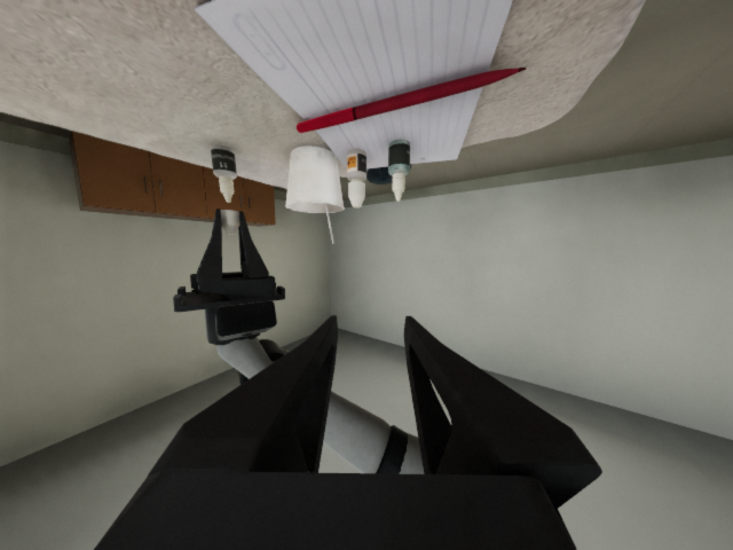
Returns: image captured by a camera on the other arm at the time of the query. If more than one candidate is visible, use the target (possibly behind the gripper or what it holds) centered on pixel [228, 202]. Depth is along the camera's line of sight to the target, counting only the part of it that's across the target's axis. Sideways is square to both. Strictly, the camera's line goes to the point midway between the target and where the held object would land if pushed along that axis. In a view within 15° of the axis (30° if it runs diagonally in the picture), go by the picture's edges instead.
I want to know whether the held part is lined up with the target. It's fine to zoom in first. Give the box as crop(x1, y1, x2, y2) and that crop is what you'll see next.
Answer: crop(150, 170, 270, 290)
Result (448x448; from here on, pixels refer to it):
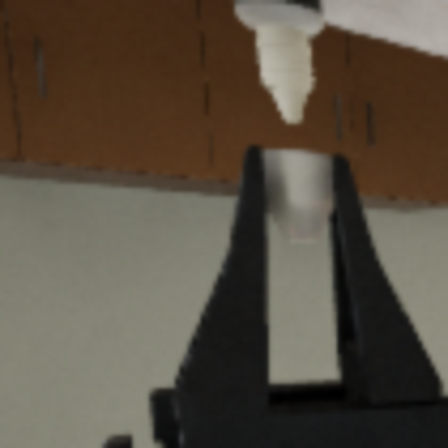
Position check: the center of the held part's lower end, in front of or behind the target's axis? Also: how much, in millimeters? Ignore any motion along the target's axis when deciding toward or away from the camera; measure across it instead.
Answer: Can't tell exactly from this view: probably between 25.0 mm in front and 5.0 mm behind. A closer look or another angle would help.
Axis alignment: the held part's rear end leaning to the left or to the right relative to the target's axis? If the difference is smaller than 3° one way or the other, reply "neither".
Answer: neither
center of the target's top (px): [292, 122]
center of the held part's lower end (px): [294, 154]
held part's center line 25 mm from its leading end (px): [302, 238]
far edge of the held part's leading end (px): [294, 158]
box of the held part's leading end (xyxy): [255, 149, 331, 159]
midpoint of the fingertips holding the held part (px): [296, 151]
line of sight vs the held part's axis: 83°
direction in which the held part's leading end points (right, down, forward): [-0.01, -0.99, -0.15]
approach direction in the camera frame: [0.00, -0.99, -0.12]
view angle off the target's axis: 80°
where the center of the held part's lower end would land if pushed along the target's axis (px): [291, 120]
